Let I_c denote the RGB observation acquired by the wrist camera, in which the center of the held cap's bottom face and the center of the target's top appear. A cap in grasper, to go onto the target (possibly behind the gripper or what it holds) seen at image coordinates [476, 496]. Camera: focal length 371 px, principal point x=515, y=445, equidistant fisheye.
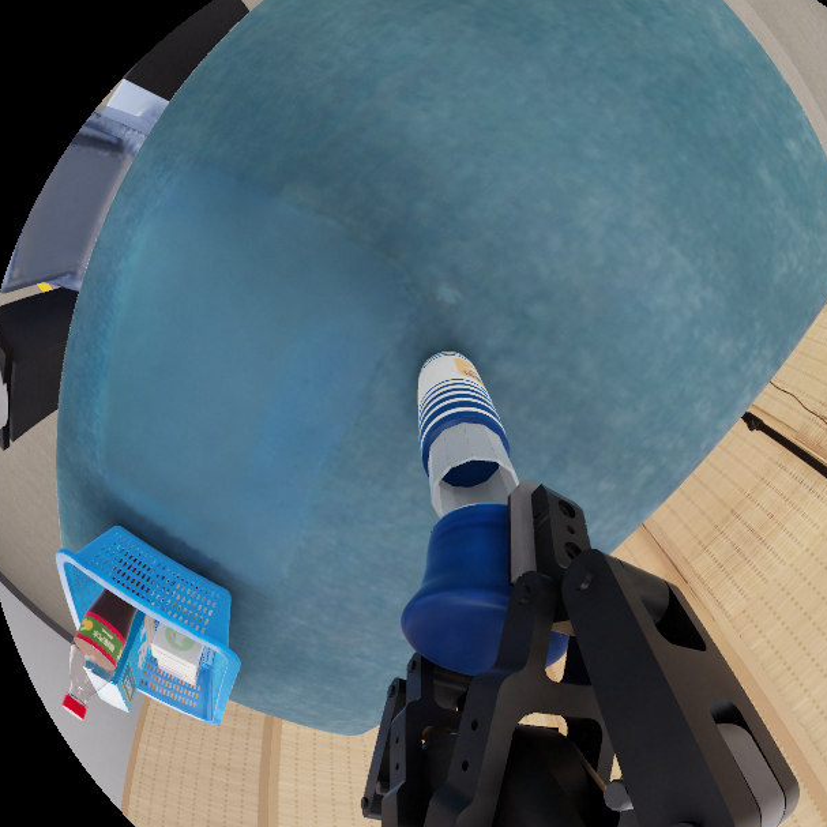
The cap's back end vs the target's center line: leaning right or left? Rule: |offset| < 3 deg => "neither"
left

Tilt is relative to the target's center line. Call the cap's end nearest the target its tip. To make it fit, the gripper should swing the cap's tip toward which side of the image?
Left

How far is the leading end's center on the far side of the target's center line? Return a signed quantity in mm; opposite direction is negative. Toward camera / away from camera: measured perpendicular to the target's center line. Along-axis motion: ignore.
-4.0

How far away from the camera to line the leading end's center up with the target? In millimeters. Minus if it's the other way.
4.0
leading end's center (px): x=494, y=553
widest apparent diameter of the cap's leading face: 133 px
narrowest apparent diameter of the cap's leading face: 88 px
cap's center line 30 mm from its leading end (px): x=486, y=625
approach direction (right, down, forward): [-0.24, -0.46, 0.85]
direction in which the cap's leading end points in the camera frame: [0.04, -0.52, 0.86]
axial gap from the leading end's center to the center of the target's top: 40.6 mm
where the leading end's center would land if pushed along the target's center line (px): x=476, y=488
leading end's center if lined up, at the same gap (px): x=494, y=561
